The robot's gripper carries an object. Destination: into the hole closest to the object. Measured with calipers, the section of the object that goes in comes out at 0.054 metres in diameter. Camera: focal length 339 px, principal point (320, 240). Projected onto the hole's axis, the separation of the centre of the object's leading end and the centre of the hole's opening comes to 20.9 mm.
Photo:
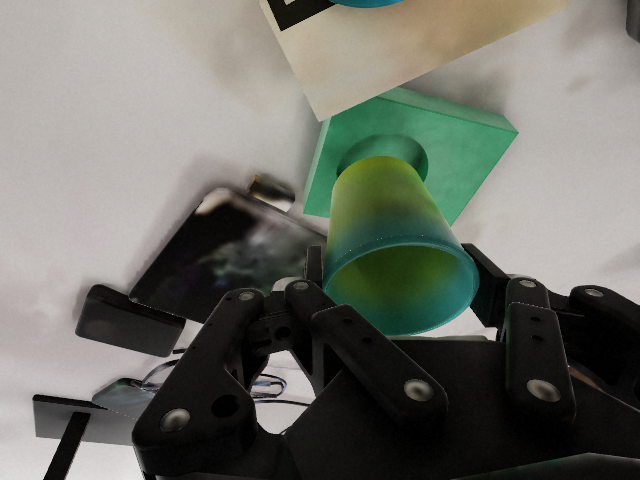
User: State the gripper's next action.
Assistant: Tilt the object's tail end 2.6 degrees to the far side, pivoting on its leading end. Move the object 6.1 mm right and 3.8 mm to the far side. Then slide it straight in.

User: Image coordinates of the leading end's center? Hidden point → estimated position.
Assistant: (375, 193)

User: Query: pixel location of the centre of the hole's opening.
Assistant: (381, 174)

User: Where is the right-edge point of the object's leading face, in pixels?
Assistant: (419, 181)

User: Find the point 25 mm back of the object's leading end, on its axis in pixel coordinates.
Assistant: (381, 220)

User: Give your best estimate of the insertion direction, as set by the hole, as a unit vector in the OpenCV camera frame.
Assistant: [-0.03, -0.71, 0.70]

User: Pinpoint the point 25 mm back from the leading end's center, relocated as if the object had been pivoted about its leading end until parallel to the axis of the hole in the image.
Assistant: (382, 222)

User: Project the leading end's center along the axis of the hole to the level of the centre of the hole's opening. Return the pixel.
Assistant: (371, 172)
